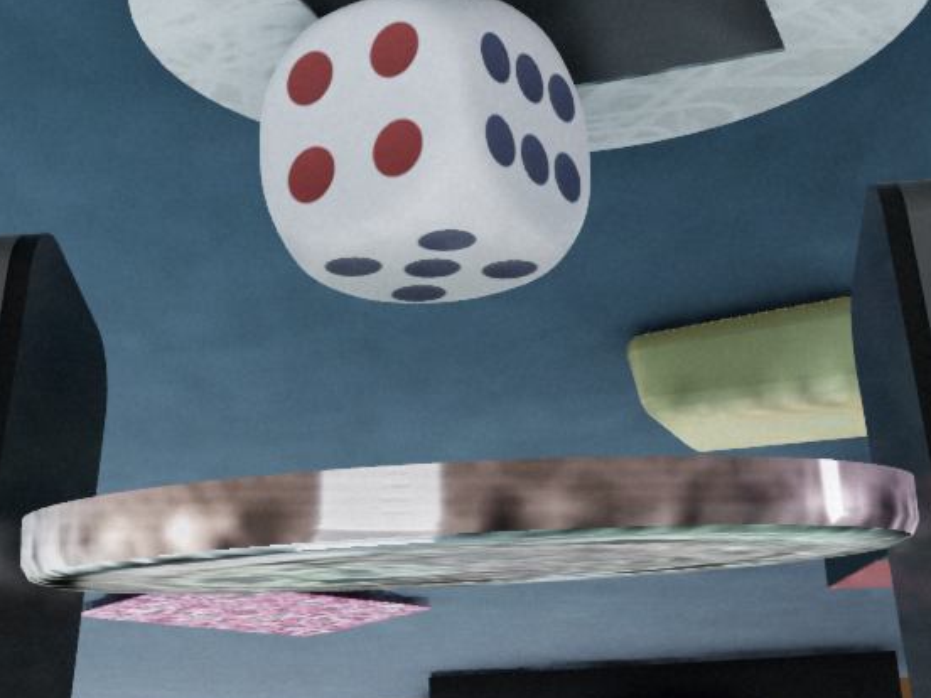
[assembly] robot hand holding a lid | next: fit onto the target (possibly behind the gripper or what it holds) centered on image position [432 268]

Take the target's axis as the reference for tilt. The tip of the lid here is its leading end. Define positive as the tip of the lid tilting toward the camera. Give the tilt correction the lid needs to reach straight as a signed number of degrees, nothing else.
-7.5
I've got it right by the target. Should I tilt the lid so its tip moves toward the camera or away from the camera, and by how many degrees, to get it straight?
Tip away from the camera, 7.5°
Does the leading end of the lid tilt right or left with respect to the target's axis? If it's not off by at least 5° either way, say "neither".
neither
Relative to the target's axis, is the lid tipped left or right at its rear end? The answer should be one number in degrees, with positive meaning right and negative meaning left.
-0.3
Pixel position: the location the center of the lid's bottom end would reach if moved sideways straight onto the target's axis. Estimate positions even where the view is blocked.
x=441, y=486
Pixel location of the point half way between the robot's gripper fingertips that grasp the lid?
x=466, y=295
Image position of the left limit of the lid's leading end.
x=32, y=528
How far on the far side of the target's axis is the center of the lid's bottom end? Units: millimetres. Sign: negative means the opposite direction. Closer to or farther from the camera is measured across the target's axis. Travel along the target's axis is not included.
7
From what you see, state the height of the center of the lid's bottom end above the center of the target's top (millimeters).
15 mm
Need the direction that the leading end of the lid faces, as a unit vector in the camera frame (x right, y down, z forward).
[-0.05, -0.96, 0.29]
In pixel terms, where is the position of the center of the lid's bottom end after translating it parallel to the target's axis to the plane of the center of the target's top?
x=461, y=299
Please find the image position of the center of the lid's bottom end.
x=471, y=507
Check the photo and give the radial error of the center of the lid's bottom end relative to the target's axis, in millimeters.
7 mm
